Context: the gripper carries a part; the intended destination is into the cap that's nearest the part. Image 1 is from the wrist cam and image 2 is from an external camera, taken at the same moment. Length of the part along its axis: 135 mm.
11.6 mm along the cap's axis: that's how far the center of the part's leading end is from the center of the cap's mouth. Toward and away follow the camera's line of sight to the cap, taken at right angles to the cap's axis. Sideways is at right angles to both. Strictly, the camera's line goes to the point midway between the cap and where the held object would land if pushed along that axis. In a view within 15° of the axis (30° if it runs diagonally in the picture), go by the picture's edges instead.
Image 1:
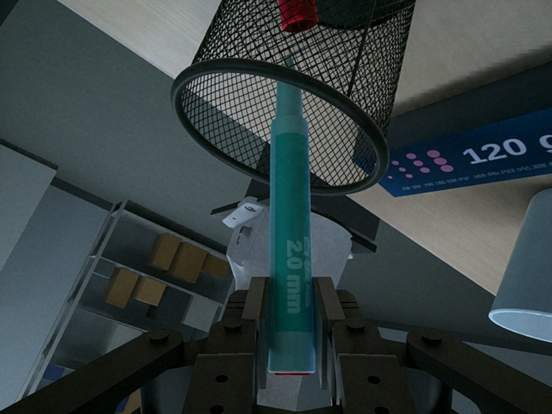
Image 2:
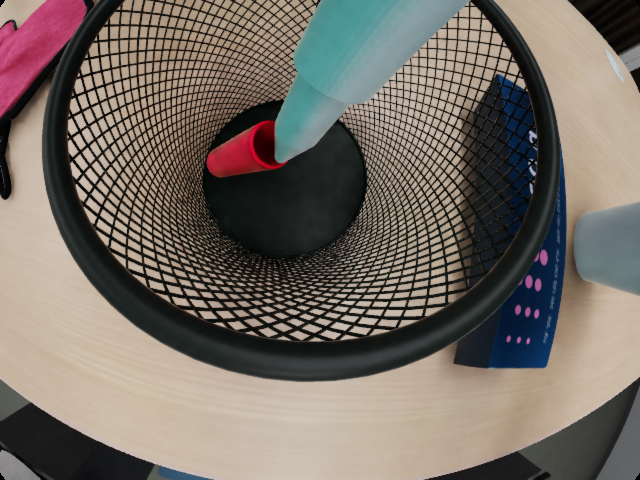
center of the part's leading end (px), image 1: (288, 58)
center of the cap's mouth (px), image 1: (300, 26)
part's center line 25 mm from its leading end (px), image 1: (289, 104)
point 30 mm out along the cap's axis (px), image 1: (312, 93)
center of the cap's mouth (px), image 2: (272, 144)
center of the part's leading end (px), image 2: (280, 158)
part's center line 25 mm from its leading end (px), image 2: (314, 103)
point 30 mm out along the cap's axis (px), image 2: (341, 124)
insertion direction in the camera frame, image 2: [-0.69, -0.10, 0.72]
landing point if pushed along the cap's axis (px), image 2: (258, 164)
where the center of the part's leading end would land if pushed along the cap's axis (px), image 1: (284, 32)
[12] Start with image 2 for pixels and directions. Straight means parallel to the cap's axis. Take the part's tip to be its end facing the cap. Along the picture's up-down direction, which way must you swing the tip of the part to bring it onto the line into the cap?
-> Upward
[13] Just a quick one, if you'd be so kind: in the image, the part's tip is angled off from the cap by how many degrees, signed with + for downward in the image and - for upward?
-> +24°
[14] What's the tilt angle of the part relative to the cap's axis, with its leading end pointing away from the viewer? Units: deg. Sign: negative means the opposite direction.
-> 11
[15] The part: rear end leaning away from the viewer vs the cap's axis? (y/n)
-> no
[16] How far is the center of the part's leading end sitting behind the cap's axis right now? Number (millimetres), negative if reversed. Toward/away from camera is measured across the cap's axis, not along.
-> -7
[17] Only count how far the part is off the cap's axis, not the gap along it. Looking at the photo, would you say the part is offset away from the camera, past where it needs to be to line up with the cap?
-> No
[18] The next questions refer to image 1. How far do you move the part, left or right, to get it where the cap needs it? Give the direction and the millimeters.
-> 8 mm right
